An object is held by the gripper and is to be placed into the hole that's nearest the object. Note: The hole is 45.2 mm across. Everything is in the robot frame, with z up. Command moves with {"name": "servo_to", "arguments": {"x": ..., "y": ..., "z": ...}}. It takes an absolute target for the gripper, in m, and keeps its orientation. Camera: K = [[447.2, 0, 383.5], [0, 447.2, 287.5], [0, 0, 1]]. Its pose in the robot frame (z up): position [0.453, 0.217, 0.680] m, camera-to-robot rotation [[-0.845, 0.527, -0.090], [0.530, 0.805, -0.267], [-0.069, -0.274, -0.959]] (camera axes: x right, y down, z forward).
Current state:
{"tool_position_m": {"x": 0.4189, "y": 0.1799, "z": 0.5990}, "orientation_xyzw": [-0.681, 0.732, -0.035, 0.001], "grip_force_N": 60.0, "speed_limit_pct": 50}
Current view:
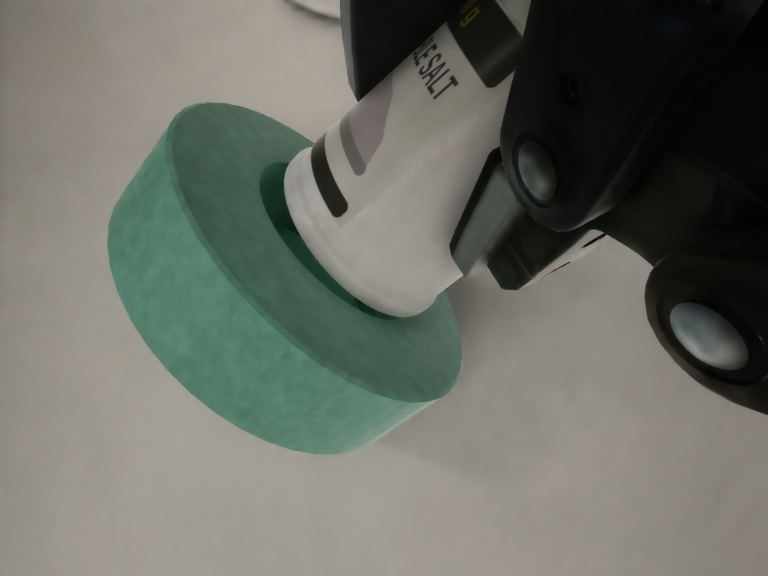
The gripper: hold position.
{"name": "servo_to", "arguments": {"x": 0.4189, "y": 0.1799, "z": 0.5990}}
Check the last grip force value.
60.0 N
